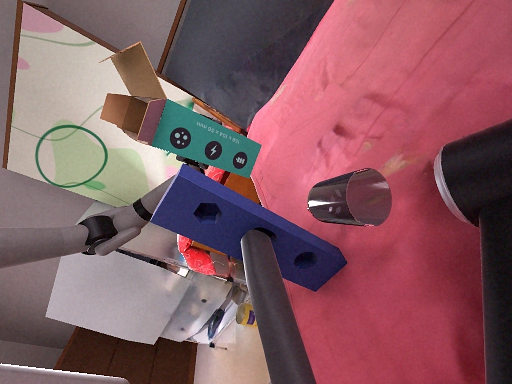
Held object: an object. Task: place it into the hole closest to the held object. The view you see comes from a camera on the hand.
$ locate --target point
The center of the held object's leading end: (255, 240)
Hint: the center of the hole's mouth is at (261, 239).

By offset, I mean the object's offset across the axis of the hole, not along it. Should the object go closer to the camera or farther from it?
Farther
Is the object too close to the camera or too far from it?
Too close
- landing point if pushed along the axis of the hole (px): (255, 237)
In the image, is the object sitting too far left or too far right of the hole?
Left
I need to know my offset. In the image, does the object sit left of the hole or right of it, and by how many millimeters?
Left of it, 5.5 mm
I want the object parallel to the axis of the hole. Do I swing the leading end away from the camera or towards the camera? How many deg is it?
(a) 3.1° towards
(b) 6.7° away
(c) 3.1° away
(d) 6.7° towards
a
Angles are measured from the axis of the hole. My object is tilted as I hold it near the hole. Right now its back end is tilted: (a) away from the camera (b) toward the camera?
b
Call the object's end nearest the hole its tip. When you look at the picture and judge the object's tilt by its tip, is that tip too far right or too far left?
The tip is too far left.
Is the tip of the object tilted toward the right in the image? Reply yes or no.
no
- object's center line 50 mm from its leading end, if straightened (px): (263, 288)
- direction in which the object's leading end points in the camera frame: [-0.14, -0.44, 0.89]
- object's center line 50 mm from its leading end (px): (265, 285)
